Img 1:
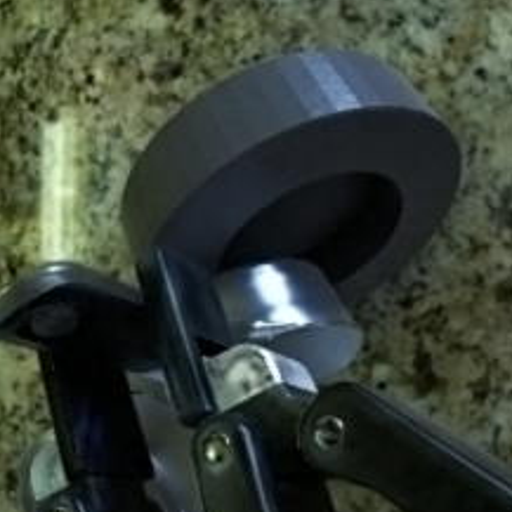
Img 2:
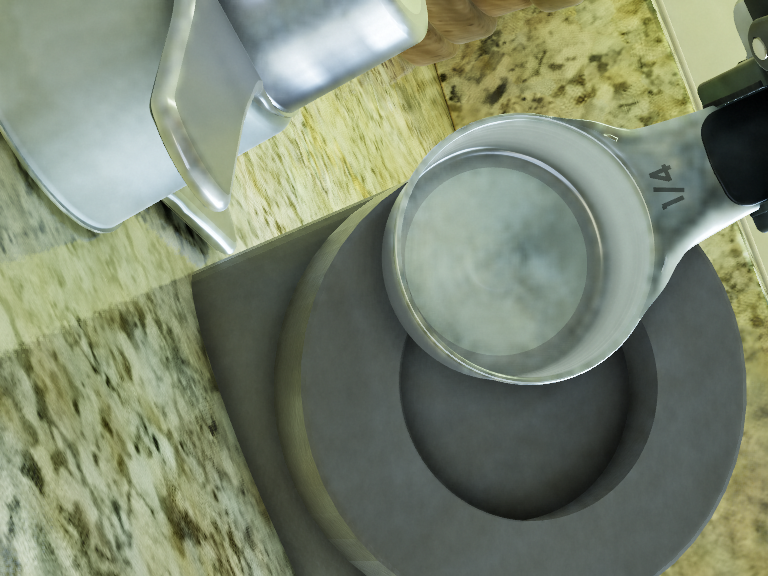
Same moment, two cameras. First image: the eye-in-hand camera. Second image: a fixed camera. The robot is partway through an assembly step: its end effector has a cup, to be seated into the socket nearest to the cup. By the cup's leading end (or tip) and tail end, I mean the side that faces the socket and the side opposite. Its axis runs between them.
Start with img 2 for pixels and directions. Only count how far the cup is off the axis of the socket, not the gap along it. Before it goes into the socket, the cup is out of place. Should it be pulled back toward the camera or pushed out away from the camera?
Pushed out

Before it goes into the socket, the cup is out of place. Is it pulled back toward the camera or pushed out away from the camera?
Pulled back

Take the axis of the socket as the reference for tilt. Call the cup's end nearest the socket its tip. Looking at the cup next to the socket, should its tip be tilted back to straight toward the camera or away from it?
Its tip should be tilted back toward the camera.

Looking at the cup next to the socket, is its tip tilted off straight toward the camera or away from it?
Its tip is tilted off away from the camera.

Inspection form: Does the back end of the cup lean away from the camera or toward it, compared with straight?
The back end leans 2.8° toward the camera.

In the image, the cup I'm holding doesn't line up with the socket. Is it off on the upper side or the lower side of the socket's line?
upper

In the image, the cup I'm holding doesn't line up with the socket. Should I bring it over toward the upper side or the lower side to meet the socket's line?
lower

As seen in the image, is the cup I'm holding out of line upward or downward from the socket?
upward
